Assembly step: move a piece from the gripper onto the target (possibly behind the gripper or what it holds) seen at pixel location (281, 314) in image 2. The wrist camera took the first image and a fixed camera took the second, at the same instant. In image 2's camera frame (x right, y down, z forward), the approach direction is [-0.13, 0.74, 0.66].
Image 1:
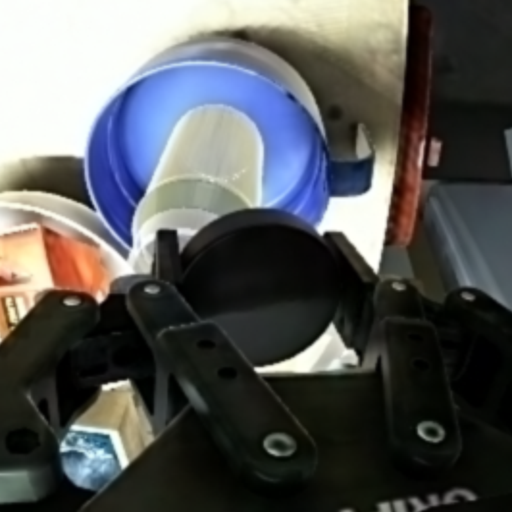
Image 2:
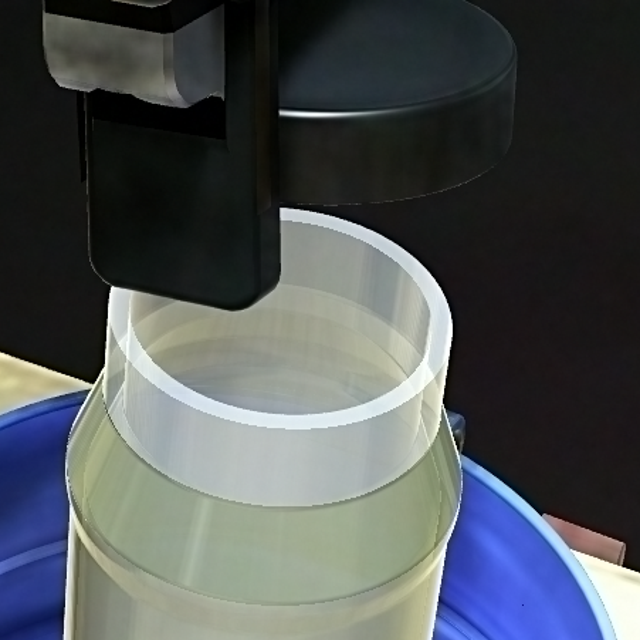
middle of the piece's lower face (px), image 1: (253, 282)
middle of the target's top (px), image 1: (184, 278)
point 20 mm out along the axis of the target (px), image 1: (174, 319)
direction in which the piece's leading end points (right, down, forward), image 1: [0.05, -0.42, 0.90]
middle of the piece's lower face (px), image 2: (305, 123)
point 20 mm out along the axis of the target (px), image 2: (295, 178)
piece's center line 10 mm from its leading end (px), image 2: (309, 45)
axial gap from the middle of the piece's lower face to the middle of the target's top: 9.7 mm
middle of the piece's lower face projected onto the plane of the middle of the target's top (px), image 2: (298, 186)
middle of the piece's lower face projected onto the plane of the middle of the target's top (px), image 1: (255, 263)
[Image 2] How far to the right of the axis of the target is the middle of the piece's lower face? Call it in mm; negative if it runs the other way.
0.5
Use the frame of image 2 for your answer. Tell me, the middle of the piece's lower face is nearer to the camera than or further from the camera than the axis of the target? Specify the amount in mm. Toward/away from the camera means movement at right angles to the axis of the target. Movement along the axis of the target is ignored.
further, 24.6 mm
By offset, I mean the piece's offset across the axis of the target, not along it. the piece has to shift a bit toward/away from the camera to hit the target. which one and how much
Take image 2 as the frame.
toward, 24.6 mm
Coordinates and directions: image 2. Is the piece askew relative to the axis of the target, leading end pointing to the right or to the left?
right
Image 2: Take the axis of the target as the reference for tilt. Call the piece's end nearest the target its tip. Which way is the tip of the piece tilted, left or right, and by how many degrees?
Right, 3 degrees
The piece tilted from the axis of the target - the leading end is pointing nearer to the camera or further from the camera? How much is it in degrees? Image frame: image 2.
nearer, 14°
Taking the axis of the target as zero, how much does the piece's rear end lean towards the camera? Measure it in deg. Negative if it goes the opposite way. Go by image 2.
-14
